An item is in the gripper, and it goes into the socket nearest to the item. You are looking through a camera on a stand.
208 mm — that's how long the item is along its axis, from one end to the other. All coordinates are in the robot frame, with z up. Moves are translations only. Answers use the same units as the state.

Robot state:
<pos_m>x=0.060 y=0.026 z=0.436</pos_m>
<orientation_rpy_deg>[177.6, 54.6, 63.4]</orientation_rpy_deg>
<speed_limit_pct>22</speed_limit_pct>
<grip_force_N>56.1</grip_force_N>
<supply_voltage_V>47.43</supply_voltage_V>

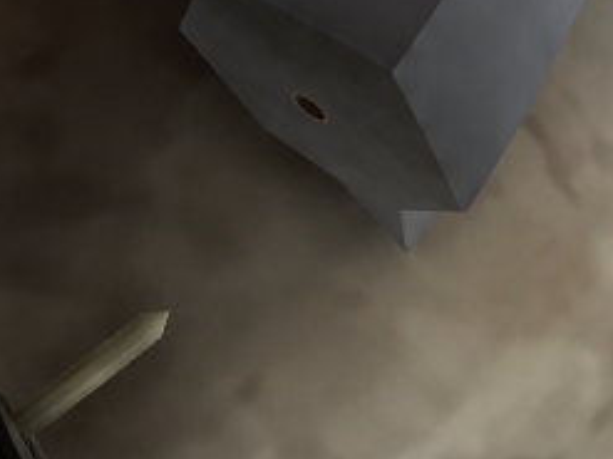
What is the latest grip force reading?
56.1 N
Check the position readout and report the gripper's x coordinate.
0.060
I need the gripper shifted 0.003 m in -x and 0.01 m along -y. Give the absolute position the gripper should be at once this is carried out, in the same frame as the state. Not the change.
x=0.057 y=0.016 z=0.436
